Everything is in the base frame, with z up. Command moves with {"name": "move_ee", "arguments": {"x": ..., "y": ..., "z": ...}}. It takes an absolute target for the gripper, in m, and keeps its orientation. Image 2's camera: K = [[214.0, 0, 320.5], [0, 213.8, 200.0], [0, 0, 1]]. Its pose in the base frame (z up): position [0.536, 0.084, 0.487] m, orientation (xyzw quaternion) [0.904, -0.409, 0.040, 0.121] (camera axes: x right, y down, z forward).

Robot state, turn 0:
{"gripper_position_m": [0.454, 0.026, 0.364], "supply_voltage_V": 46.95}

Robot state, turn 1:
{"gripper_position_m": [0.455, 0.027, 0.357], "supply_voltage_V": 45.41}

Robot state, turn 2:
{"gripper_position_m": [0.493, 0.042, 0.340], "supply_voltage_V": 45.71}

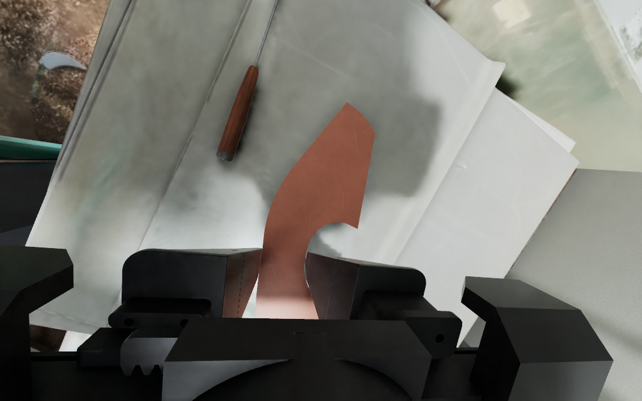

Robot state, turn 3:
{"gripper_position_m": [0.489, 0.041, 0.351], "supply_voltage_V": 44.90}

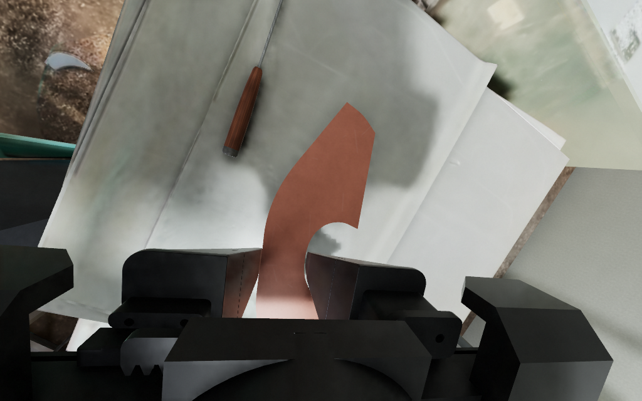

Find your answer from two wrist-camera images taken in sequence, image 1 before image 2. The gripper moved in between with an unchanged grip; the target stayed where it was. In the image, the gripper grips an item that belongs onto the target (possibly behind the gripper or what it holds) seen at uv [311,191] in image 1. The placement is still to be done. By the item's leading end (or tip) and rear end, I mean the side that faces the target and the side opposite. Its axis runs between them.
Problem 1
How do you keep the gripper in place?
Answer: {"name": "move_ee", "arguments": {"x": 0.489, "y": 0.041, "z": 0.351}}
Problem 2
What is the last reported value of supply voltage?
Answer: 44.90 V
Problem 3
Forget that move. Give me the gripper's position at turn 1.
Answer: [0.455, 0.027, 0.357]
